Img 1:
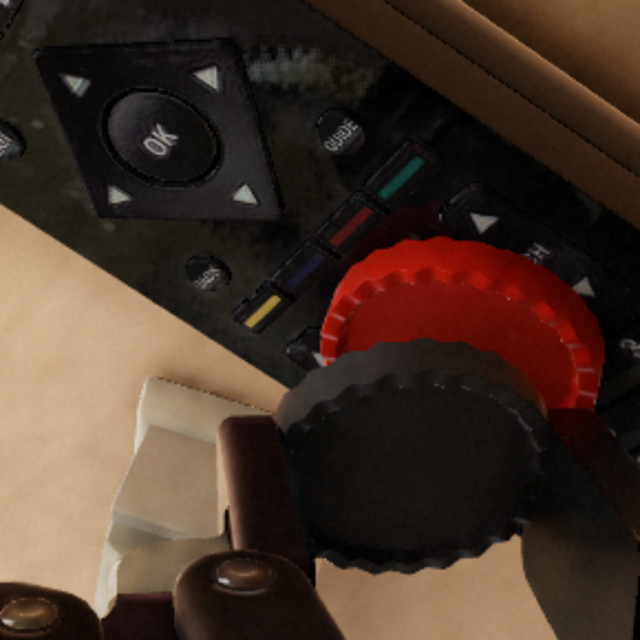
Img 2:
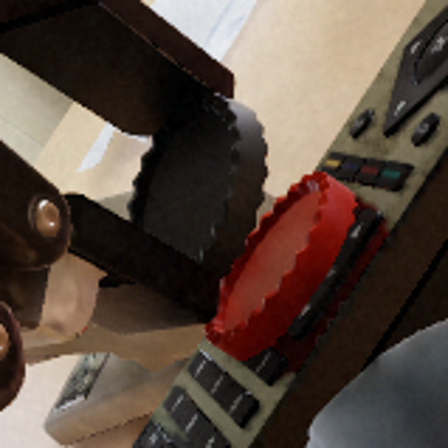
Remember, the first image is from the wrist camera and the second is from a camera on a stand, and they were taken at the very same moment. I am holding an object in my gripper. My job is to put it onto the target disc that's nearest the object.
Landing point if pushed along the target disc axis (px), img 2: [267, 240]
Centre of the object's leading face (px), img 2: [210, 201]

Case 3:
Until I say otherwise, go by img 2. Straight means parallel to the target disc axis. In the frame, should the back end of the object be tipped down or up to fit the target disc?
up
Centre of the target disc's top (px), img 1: [453, 372]

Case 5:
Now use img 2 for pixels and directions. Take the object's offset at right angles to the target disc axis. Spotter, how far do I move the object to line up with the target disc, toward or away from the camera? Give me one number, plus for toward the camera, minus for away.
+2.8 mm

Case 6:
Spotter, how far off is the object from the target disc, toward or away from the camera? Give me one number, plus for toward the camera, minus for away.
-2.8 mm
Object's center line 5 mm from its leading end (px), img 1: [408, 473]
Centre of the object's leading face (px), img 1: [401, 442]

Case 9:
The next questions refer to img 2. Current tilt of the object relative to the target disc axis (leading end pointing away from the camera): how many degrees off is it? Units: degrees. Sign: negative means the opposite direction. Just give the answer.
+17.7

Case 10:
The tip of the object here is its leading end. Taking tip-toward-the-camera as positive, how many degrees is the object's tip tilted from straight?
-17.7 degrees
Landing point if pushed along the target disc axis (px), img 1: [423, 371]
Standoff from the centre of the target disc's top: 11.5 mm
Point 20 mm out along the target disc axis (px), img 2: [161, 186]
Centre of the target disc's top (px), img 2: [263, 254]

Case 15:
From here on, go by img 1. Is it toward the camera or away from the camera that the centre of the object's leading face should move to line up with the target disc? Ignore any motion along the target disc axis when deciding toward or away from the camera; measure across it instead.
Toward
